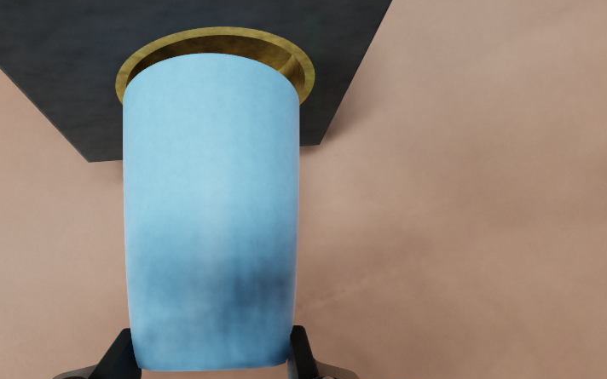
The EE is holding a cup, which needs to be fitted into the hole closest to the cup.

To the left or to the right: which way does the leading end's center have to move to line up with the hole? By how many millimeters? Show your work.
Leading end at (212, 110), hole at (217, 92)
Gap along the axis ≈ 10.6 mm
Pushed straight in, it lands at (211, 90)
Its miss has a component of 6.1 px to the left
Scale that way ≈ 2.13 px/mm
Offset = 6.1 / 2.13 = 2.9 mm
So: 2.9 mm right
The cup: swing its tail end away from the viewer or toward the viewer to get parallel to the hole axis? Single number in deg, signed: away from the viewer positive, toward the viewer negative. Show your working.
If it were straight, the cup would be seen about 62° from end-on
It's seen about 57° from end-on
Its tail end leans 62 - 57 = 5° toward the viewer, so its leading end points away from the viewer
So: 5
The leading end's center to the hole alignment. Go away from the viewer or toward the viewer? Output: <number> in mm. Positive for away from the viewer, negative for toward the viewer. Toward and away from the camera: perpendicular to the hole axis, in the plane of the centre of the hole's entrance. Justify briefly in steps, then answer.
Leading end at (212, 110), hole at (217, 92)
Gap along the axis ≈ 10.6 mm
Pushed straight in, it lands at (211, 90)
Its miss has a component of 2.8 px toward the viewer
Scale that way ≈ 1.12 px/mm
Offset = 2.8 / 1.12 = 2.5 mm
So: 2.5
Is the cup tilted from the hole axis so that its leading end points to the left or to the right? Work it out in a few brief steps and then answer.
Leading end at (212, 110)
50 mm back along its center line: (212, 213)
If it were straight, that would be at (221, 216)
The difference has a component of 7.8 px to the left
At about 2.38 px/mm, that's 7.8 / 2.38 = 3.3 mm
Its tail end leans asin(3.3 / 50) = 4° that way, so its leading end points to the right
So: right
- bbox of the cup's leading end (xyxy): [123, 51, 298, 150]
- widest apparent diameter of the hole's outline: 179 px
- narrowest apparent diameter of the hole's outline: 95 px
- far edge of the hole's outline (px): (219, 130)
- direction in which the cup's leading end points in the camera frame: [-0.03, -0.93, 0.36]
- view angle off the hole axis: 60 degrees
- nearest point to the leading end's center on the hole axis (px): (219, 112)
